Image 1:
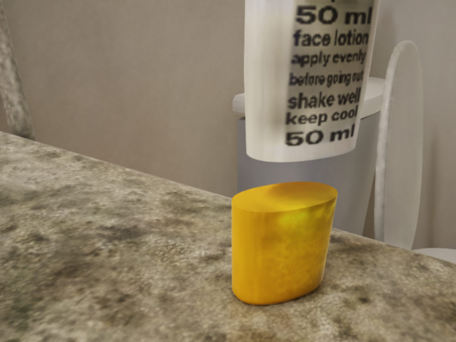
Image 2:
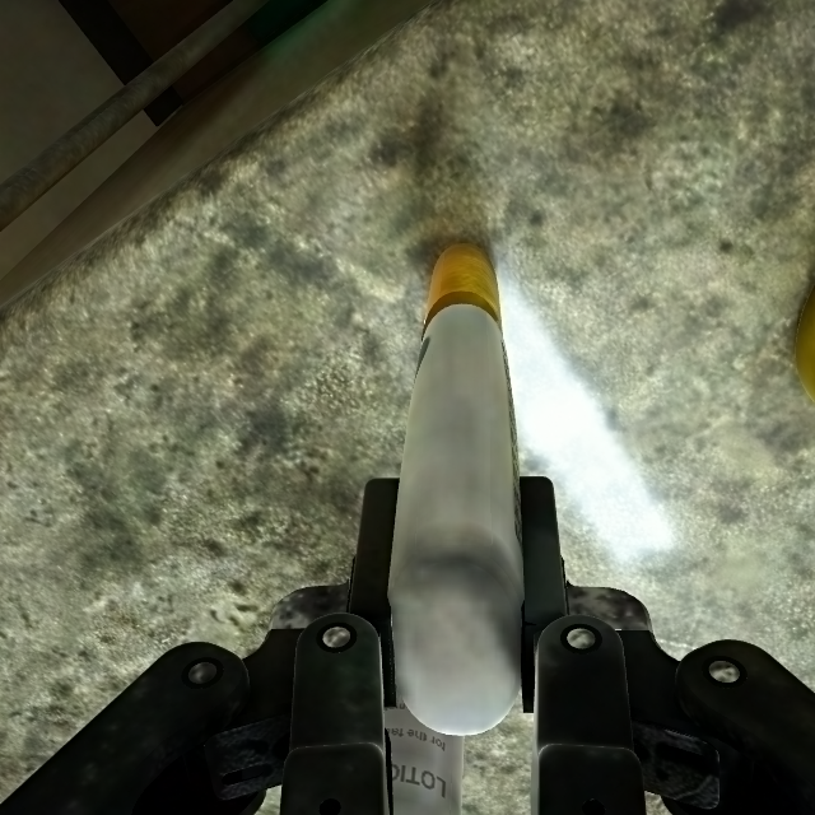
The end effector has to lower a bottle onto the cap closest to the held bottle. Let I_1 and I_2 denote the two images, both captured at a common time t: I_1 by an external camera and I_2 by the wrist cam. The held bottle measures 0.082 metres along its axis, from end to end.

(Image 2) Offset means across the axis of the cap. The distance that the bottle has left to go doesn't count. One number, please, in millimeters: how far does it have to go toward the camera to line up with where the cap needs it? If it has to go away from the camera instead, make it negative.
-4.2 mm
